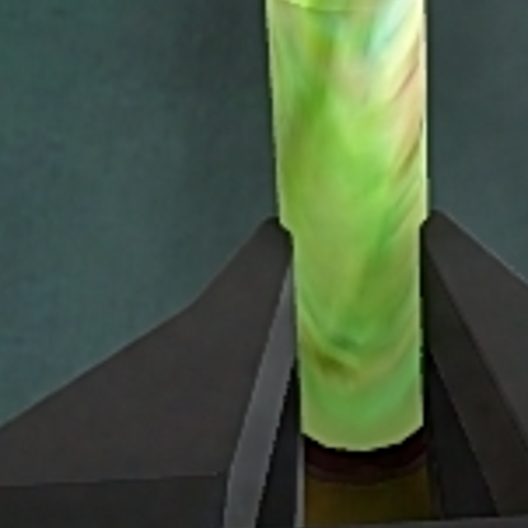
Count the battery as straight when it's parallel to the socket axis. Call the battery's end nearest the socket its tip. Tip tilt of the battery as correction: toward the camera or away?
As correction, the tip should be tilted 4.1° toward the camera.
